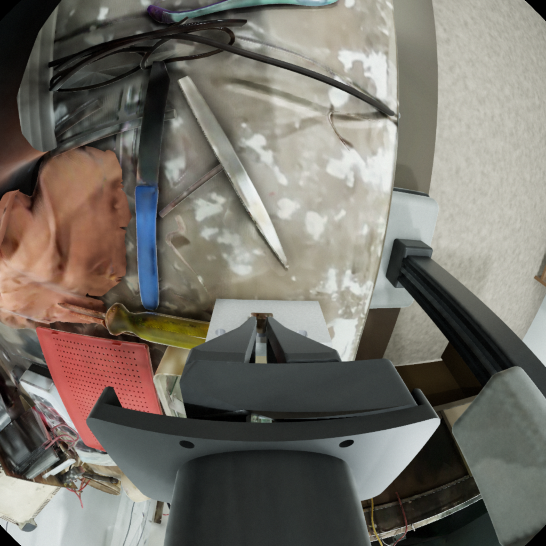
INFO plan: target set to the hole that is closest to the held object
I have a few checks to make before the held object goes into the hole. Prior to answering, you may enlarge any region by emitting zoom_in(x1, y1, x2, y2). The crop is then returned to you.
zoom_in(230, 280, 330, 380)
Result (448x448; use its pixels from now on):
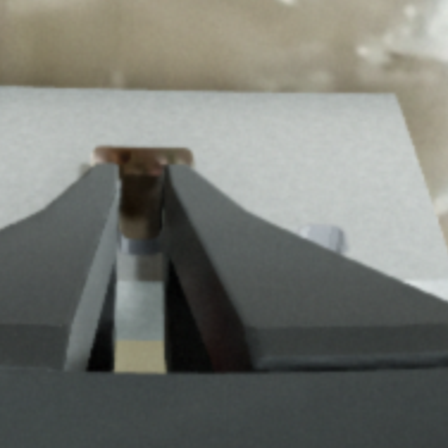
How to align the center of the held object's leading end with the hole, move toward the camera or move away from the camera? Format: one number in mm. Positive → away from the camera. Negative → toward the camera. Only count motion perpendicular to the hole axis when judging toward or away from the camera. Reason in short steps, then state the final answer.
Leading end at (140, 228), hole at (141, 239)
Gap along the axis ≈ 6.4 mm
Pushed straight in, it lands at (139, 261)
Its miss has a component of 22.0 px toward the camera
Scale that way ≈ 4.44 px/mm
Offset = 22.0 / 4.44 = 5.0 mm
Answer: 5.0
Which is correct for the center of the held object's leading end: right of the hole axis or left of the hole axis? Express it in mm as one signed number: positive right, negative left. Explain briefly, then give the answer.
Leading end at (140, 228), hole at (141, 239)
Gap along the axis ≈ 6.4 mm
Pushed straight in, it lands at (139, 261)
Its miss has a component of 1.1 px left
Scale that way ≈ 6.8 px/mm
Offset = 1.1 / 6.8 = 0.2 mm
Answer: -0.2
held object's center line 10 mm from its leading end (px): (142, 179)
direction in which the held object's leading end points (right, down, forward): [-0.06, 0.81, 0.58]
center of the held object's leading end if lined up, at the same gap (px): (142, 206)
